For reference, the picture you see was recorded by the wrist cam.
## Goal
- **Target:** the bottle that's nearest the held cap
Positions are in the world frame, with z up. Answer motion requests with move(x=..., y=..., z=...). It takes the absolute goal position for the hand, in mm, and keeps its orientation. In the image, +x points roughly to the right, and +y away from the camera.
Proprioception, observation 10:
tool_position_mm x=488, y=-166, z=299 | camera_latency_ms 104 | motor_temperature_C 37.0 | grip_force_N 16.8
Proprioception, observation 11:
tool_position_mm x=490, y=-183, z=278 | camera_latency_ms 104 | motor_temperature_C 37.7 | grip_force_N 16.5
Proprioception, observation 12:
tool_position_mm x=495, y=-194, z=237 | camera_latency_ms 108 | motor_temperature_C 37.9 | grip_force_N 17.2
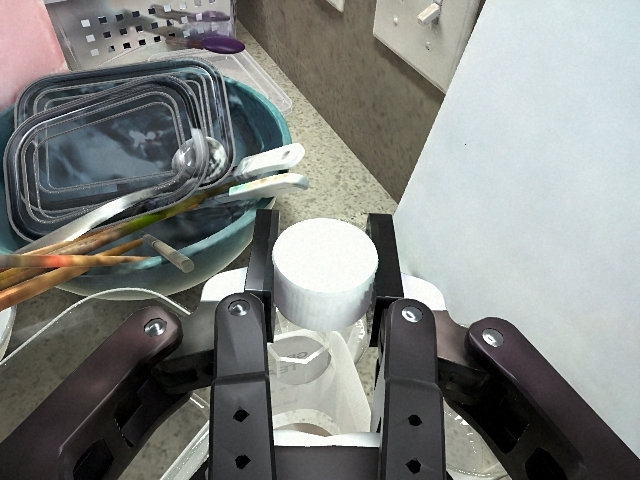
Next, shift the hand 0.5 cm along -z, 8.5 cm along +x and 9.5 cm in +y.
move(x=580, y=-99, z=232)
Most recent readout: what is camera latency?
108 ms
